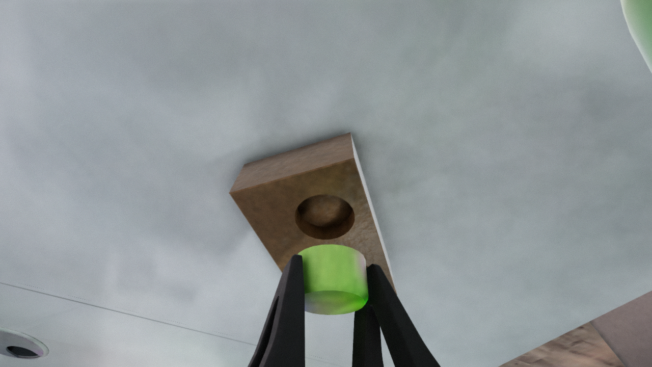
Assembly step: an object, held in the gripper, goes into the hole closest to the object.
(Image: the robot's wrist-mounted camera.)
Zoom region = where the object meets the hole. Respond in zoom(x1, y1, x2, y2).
zoom(240, 150, 410, 320)
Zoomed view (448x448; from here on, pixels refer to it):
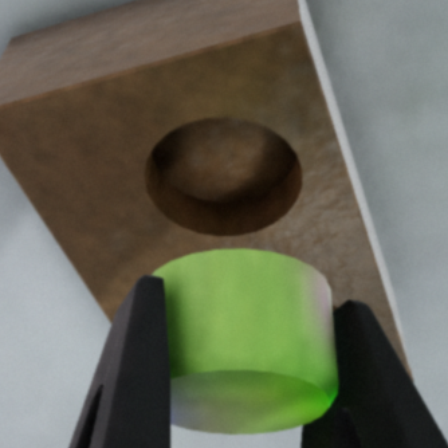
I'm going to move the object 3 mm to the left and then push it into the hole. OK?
Not yet. Tilt the object's tail end 13° nearer to the camera, pivoting on its leading end. Then make that move, and push it straight in.
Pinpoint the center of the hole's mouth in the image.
(223, 180)
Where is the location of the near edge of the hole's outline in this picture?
(224, 116)
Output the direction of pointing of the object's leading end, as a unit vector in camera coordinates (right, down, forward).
[0.01, -0.73, 0.68]
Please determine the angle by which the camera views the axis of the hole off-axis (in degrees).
42°
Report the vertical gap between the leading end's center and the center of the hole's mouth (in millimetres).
28 mm
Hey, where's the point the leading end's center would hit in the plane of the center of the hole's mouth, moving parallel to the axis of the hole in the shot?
(237, 180)
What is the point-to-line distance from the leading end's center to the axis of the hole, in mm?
3 mm
